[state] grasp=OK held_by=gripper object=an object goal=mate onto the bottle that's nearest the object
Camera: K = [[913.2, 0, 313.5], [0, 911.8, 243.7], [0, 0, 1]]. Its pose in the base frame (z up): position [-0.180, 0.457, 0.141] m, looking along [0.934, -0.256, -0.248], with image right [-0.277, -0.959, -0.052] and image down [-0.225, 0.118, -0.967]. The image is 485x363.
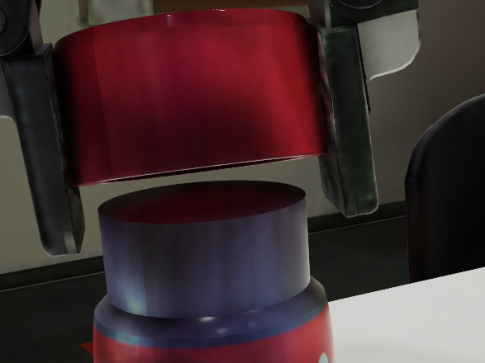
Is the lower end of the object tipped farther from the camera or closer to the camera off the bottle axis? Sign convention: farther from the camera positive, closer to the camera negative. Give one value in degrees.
-10

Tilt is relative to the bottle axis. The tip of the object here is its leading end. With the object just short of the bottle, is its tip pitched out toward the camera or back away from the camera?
Out toward the camera

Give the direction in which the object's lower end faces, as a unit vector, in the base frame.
[-0.19, -0.03, -0.98]

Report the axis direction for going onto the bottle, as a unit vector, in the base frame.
[0.00, 0.00, -1.00]

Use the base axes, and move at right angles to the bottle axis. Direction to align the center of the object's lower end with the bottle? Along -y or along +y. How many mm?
0.1 mm +y

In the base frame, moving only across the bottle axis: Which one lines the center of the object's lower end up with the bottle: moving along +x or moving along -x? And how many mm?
0.3 mm +x

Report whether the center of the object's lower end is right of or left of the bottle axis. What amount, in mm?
0.2 mm right

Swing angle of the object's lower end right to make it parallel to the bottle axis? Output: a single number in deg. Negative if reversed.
-3

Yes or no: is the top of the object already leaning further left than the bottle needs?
yes

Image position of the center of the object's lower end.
(201, 170)

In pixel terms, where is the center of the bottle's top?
(203, 199)

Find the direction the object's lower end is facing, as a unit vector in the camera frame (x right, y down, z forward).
[0.13, 0.99, 0.08]

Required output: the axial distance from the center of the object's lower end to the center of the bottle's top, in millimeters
6.1

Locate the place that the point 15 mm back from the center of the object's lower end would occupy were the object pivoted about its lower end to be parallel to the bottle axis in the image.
(195, 95)

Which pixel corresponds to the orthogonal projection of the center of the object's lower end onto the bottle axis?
(200, 170)

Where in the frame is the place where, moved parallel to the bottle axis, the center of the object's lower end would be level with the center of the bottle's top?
(204, 199)
